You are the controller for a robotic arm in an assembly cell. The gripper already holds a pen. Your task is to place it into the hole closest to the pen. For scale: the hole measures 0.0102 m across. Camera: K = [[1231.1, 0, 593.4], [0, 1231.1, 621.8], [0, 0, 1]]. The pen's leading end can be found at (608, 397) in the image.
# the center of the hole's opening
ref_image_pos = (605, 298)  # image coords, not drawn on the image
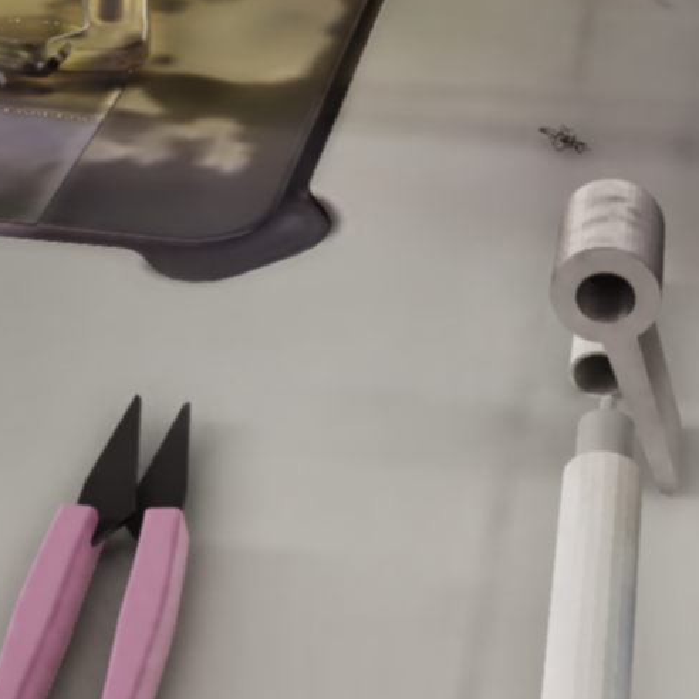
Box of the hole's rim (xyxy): [575, 272, 635, 323]
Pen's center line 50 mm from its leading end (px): (588, 670)
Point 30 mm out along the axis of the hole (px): (594, 412)
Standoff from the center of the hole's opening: 24 mm
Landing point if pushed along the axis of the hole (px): (616, 309)
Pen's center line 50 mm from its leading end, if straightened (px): (588, 639)
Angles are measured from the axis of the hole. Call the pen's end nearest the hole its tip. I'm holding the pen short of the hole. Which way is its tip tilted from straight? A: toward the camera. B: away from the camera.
A
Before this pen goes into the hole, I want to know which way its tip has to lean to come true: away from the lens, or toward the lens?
Away from the lens
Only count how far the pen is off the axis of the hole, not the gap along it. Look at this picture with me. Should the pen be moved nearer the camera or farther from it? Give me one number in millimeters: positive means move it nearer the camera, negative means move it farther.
+2 mm
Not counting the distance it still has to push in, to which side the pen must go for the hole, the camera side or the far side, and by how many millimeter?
To the camera side, 2 mm.
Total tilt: 9°
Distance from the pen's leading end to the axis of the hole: 3 mm
